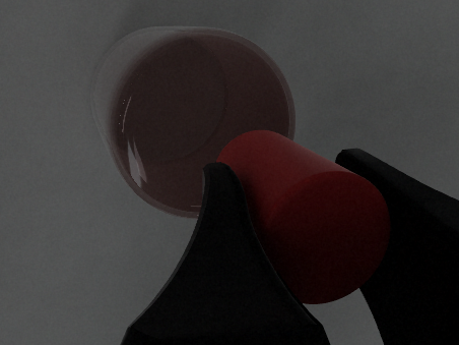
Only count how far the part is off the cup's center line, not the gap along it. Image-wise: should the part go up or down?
Up
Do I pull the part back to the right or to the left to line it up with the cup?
left
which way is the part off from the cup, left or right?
right
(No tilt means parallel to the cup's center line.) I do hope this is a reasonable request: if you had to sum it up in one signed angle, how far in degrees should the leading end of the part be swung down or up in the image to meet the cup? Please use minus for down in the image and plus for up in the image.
+2°
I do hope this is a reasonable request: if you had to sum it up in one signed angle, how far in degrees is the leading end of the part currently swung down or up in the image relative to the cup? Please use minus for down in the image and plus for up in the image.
-2°
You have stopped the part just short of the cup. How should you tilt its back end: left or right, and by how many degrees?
Right, 7°
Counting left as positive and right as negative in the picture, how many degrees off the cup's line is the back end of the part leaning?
7°
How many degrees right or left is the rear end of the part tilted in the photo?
7° left.
